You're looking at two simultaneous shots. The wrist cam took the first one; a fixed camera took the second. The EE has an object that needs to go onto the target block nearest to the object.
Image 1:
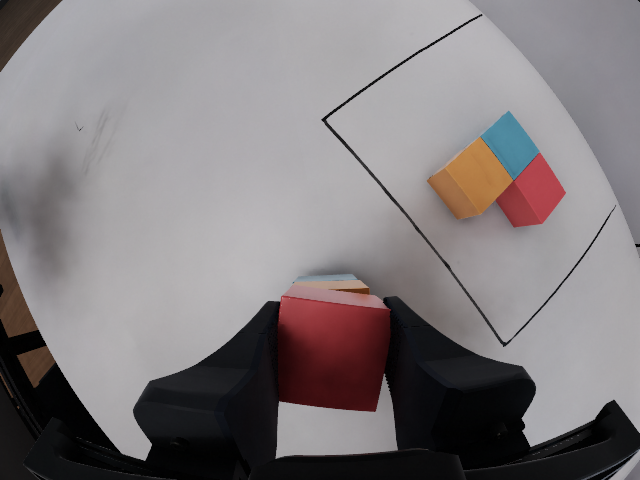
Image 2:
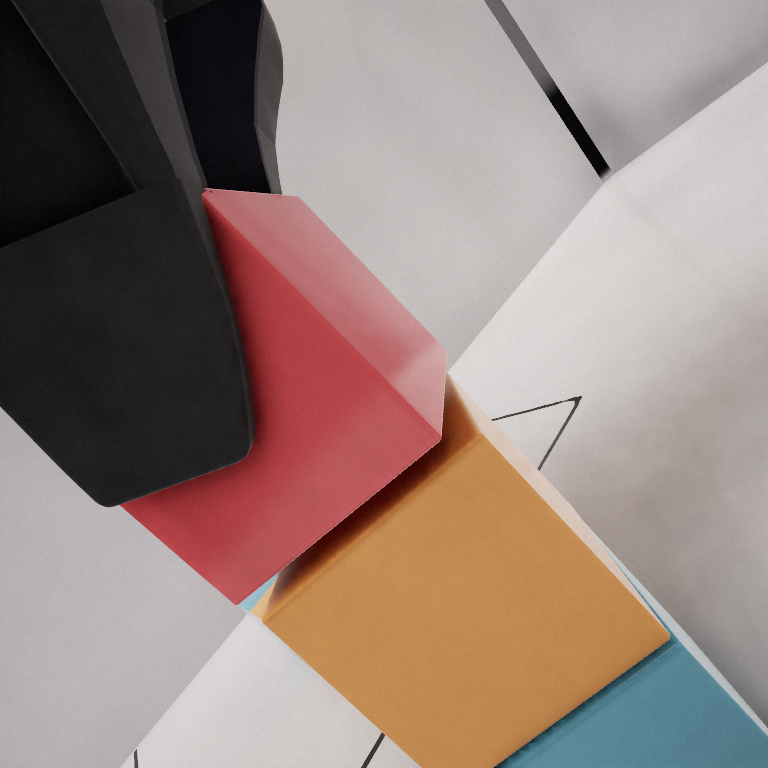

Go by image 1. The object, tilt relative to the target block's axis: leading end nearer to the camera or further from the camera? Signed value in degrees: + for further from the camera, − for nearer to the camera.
1
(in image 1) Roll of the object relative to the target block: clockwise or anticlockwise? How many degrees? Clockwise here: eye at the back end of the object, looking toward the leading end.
Clockwise, 10 degrees
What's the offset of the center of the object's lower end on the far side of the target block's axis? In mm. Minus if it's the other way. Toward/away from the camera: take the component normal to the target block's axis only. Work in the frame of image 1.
-0.1
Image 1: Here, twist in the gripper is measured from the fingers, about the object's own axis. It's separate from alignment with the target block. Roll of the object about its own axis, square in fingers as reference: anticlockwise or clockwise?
Clockwise
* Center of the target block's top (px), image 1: (329, 329)
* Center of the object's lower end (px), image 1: (328, 331)
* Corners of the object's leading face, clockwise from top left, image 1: (292, 284), (376, 295), (363, 374), (282, 363)
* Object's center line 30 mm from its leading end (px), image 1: (330, 350)
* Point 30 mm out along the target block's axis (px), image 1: (330, 349)
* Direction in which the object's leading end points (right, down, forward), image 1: [0.01, 0.05, 1.00]
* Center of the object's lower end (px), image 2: (357, 462)
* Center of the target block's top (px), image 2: (369, 473)
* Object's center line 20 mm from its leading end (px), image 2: (270, 377)
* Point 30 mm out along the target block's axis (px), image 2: (240, 343)
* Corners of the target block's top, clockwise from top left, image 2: (304, 497), (446, 370), (481, 431), (256, 625)
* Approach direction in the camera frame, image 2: [0.68, 0.72, 0.15]
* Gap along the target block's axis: 2.9 mm
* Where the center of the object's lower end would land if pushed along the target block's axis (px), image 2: (369, 474)
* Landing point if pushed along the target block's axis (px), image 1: (328, 329)
